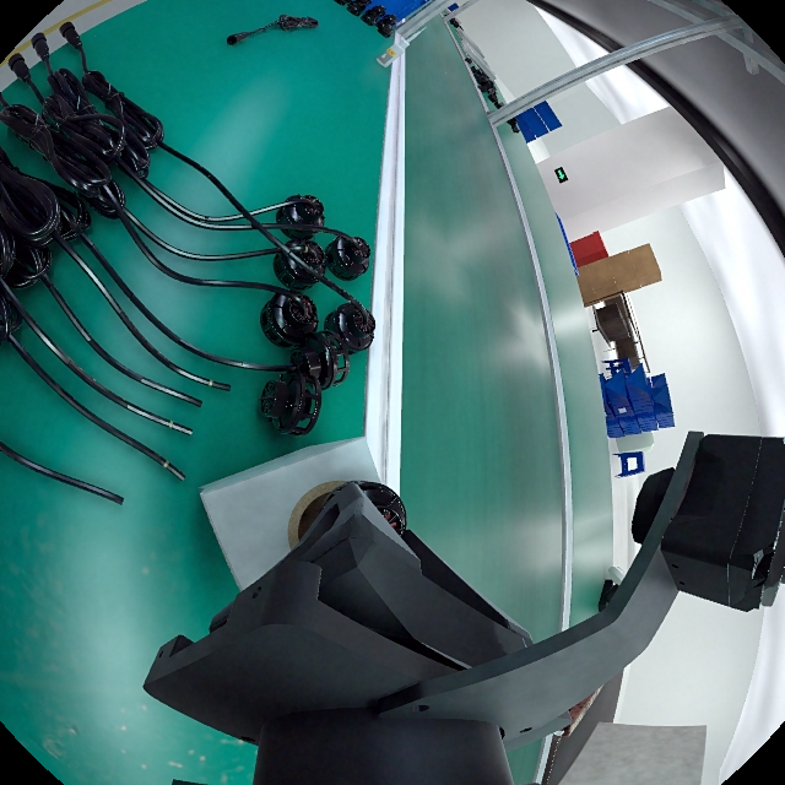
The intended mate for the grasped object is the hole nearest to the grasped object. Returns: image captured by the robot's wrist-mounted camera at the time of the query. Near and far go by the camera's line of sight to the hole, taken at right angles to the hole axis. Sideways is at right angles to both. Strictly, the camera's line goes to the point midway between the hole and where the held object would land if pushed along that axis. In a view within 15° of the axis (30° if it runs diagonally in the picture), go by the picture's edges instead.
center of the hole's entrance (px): [339, 531]
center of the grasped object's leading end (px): [356, 519]
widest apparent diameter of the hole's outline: 82 px
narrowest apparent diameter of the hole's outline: 79 px
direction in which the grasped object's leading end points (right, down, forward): [-0.47, 0.14, 0.87]
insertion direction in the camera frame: [-0.44, 0.18, 0.88]
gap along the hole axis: 3.2 mm
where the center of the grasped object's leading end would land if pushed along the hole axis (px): [354, 518]
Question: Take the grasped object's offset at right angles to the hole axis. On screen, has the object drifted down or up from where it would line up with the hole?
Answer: Up
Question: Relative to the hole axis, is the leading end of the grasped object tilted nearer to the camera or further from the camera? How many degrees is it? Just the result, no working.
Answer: 3.0° nearer
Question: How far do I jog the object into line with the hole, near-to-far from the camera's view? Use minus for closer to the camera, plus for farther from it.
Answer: -3.7 mm
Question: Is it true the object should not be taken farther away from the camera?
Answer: Yes
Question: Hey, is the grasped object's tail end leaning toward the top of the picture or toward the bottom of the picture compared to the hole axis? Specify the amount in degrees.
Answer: 0.8° down
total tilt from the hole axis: 3.1°
